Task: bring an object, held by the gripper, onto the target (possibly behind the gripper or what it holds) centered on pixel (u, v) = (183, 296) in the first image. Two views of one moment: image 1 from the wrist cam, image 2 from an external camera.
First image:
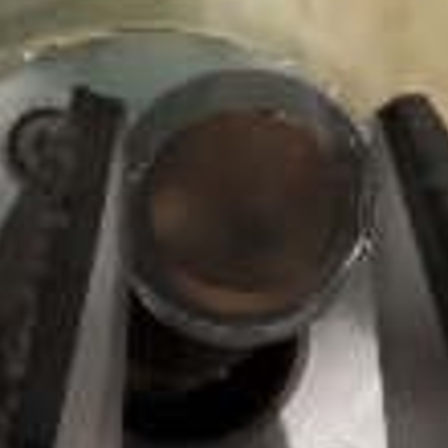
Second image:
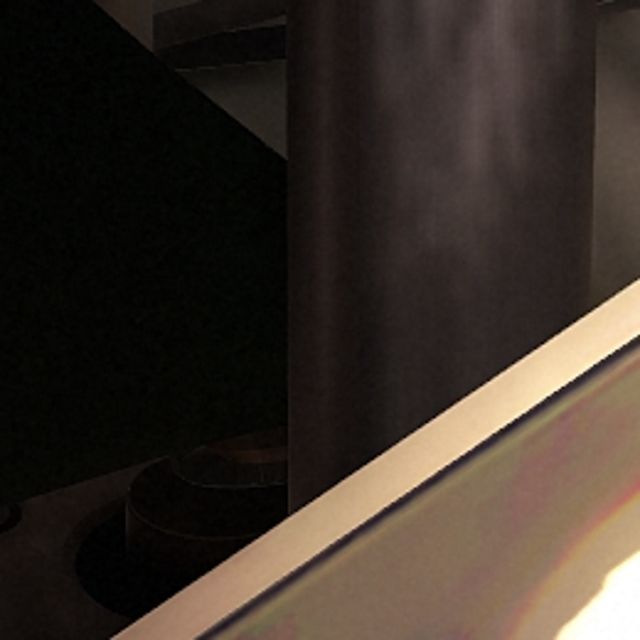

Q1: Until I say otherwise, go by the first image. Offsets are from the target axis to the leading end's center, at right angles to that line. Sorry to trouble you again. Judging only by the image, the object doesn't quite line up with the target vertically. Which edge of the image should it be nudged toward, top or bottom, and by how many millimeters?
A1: Bottom, 6.3 mm

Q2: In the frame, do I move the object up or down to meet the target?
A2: down

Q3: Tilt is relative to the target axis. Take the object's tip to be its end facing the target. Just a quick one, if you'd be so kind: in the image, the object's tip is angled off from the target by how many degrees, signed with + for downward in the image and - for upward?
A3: -4°

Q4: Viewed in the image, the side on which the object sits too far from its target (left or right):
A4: Right

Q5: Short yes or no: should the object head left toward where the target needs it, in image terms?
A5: Yes

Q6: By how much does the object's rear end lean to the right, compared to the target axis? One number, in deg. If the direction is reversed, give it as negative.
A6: -16

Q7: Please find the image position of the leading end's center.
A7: (239, 228)

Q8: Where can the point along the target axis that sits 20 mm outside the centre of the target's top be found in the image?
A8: (243, 253)

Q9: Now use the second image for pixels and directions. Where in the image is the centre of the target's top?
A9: (218, 491)

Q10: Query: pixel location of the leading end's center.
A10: (296, 447)

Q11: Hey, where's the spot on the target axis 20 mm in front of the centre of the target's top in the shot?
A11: (216, 311)

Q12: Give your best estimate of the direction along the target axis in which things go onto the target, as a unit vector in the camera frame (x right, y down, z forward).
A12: [-0.02, 0.88, 0.47]

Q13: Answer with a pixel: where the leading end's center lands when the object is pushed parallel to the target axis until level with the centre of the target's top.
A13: (296, 495)

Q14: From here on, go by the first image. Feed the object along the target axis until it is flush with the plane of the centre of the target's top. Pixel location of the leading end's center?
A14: (224, 241)

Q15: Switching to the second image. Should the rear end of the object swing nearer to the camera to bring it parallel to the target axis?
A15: Yes

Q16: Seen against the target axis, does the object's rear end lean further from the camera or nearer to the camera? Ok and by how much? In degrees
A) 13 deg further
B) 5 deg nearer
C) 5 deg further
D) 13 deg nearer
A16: A

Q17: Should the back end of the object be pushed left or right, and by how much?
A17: Right, 11°
